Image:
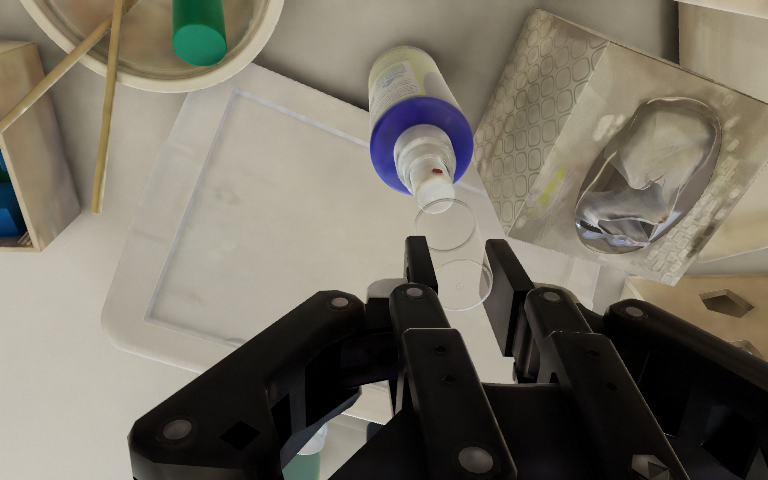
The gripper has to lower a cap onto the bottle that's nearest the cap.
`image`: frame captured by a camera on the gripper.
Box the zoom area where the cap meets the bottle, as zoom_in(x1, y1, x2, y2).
zoom_in(340, 140, 540, 340)
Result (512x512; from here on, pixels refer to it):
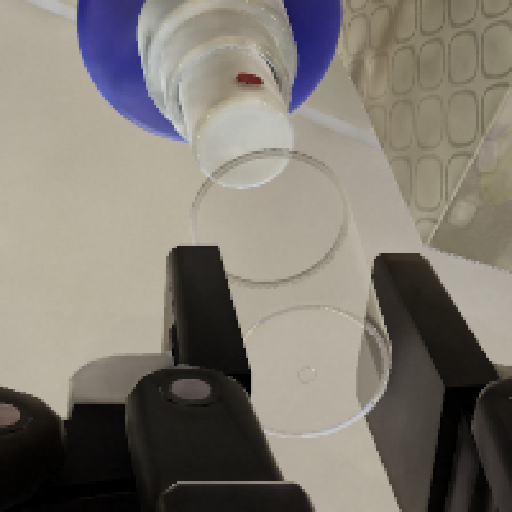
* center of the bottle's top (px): (244, 144)
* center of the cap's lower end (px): (269, 219)
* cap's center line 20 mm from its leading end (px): (287, 297)
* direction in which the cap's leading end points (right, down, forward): [-0.02, -0.53, 0.85]
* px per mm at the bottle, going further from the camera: 5.8
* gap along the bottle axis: 17.9 mm
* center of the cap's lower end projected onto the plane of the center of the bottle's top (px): (253, 164)
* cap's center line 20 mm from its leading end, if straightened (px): (289, 292)
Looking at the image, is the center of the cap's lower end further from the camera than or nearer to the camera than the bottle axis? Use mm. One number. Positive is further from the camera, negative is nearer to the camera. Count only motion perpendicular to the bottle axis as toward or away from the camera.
3.8
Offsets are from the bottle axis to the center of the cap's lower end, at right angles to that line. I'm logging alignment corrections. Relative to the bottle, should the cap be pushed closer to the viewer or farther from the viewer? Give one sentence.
It should be pushed closer to the viewer.
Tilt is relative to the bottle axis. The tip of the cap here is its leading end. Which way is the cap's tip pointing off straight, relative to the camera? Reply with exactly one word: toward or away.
toward
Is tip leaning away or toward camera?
toward
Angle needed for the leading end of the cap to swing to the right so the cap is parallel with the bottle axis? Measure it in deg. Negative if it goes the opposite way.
-1
